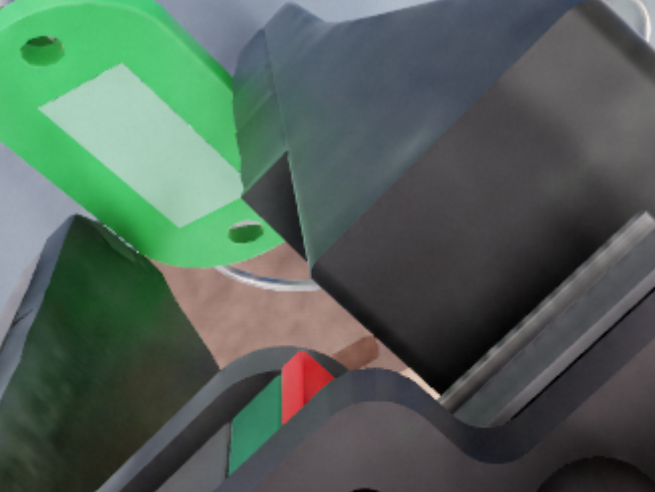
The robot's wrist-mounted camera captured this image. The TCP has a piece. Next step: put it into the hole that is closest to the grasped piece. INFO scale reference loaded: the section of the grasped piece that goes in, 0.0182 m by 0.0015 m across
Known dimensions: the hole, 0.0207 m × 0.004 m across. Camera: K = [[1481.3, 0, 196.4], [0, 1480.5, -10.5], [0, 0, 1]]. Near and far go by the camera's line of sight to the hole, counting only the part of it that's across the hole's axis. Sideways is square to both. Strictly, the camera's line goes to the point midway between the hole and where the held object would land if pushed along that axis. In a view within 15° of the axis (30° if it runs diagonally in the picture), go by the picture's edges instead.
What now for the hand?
Roll the piece 24° anticlockwise, as seen from its rear end. Shift the piece 9.7 mm toward the bottom of the picture and 2.6 mm further from the camera. Then push it straight in.
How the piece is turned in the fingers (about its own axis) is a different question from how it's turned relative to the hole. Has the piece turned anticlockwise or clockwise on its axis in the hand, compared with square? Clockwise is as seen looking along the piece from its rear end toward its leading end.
clockwise
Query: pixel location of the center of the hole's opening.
(308, 384)
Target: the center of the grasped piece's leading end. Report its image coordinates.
(317, 286)
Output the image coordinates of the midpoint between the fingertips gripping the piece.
(260, 220)
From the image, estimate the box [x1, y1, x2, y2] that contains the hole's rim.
[240, 335, 378, 430]
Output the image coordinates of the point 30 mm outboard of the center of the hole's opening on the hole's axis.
(183, 283)
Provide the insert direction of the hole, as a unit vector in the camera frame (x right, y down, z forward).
[0.52, 0.55, 0.65]
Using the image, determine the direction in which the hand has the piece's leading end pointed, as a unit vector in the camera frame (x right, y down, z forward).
[0.54, 0.54, 0.65]
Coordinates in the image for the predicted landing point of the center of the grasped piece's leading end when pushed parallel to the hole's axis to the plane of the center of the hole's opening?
(370, 334)
